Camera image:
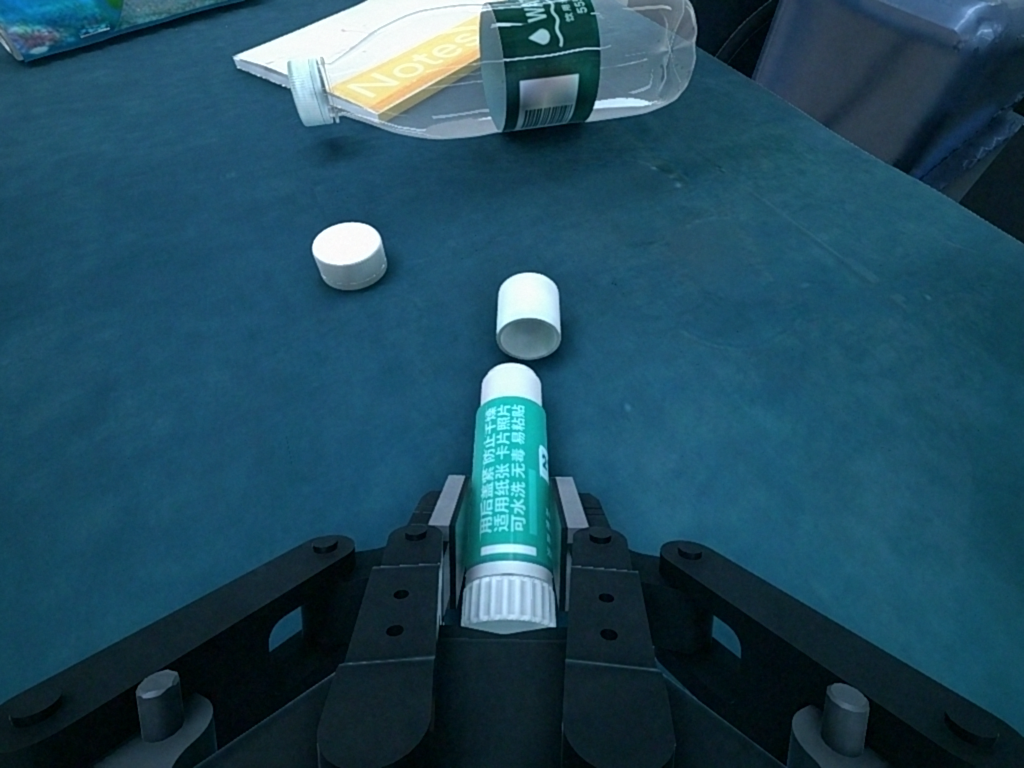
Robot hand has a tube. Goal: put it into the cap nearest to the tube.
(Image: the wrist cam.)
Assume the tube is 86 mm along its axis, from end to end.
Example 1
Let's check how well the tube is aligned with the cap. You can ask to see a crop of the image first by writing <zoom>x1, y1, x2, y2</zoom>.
<zoom>380, 220, 700, 540</zoom>
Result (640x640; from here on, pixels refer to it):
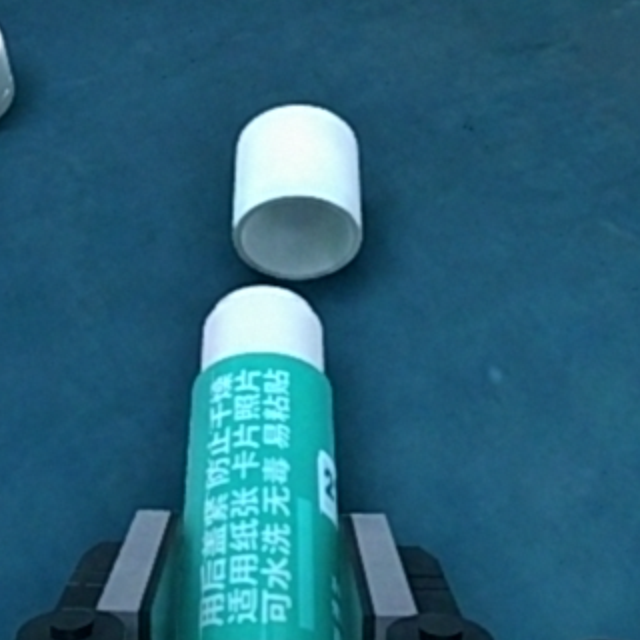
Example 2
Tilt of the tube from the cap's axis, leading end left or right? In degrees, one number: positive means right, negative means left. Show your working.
Leading end at (263, 320)
50 mm back along its center line: (259, 570)
If it were straight, that would be at (256, 580)
The difference has a component of 3.7 px right
At about 6.52 px/mm, that's 3.7 / 6.52 = 0.6 mm
Its rear end leans asin(0.6 / 50) = 1° that way, so its leading end points left
So: -1
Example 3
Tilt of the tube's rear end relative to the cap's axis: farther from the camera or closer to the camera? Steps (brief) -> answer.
If it were straight, the tube would be seen about 54° from end-on
It's seen about 49° from end-on
Its rear end leans 54 - 49 = 5° closer to the camera, so its leading end points farther from the camera
So: closer
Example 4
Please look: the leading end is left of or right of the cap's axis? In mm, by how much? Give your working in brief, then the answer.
Leading end at (263, 320), cap at (297, 239)
Gap along the axis ≈ 19.4 mm
Pushed straight in, it lands at (265, 240)
Its miss has a component of 31.9 px left
Scale that way ≈ 5.12 px/mm
Offset = 31.9 / 5.12 = 6.2 mm
So: left, 6.2 mm
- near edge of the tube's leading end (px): (262, 286)
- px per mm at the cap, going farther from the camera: 3.4
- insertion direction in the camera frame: [0.02, -0.81, 0.59]
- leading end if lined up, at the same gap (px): (297, 319)
